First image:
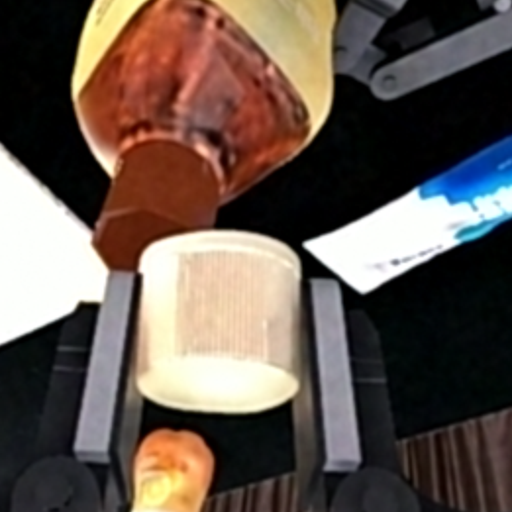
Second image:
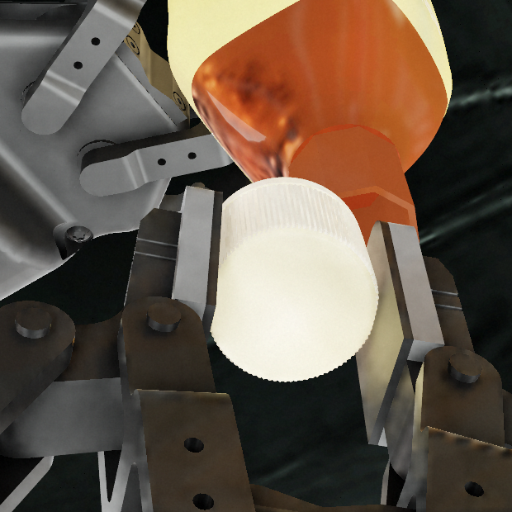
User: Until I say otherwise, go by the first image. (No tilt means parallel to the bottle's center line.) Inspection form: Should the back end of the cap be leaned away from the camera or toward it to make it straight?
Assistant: The back end should be leaned 15° toward the camera.
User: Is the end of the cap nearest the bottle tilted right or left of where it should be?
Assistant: left
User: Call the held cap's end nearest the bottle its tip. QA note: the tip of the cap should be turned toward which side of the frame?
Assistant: Right
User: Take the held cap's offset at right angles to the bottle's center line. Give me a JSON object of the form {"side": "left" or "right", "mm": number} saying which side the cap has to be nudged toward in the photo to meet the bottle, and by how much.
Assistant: {"side": "left", "mm": 14.9}
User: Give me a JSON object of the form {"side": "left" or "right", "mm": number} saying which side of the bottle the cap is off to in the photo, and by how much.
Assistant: {"side": "right", "mm": 14.9}
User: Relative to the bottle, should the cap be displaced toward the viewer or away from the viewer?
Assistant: Away from the viewer
